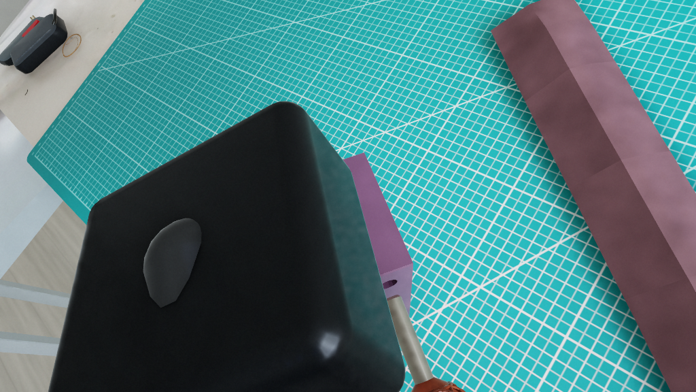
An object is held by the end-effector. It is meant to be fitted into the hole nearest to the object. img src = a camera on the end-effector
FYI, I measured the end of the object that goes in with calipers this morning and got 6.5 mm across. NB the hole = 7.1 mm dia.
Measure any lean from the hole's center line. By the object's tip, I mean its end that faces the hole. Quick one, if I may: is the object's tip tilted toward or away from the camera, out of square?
Toward
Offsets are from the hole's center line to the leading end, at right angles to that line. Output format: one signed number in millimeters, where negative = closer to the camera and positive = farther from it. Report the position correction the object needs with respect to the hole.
3
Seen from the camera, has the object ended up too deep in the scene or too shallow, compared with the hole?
Too shallow
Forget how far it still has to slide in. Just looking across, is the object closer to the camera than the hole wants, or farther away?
closer
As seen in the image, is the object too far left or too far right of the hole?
Too far left
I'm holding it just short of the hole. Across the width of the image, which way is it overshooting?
To the left.
